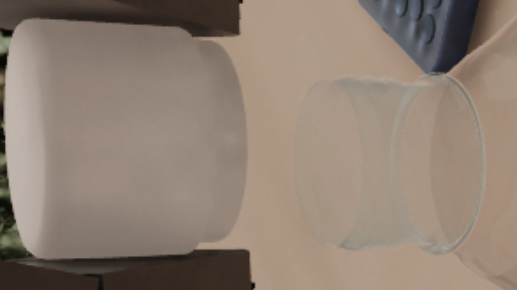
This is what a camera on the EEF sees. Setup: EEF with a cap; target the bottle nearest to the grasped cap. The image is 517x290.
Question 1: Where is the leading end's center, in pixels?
(214, 142)
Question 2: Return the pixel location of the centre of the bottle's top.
(339, 164)
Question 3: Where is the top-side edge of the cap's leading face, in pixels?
(211, 40)
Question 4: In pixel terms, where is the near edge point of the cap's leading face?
(248, 141)
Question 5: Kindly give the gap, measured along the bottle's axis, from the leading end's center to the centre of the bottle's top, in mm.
16.2
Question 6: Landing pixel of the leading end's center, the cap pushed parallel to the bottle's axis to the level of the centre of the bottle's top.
(320, 143)
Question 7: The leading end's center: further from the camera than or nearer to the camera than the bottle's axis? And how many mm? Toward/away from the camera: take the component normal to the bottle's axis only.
6.7 mm further
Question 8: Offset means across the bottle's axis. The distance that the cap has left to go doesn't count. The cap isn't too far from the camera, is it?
Yes, it is.
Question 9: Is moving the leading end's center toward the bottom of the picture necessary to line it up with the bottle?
yes
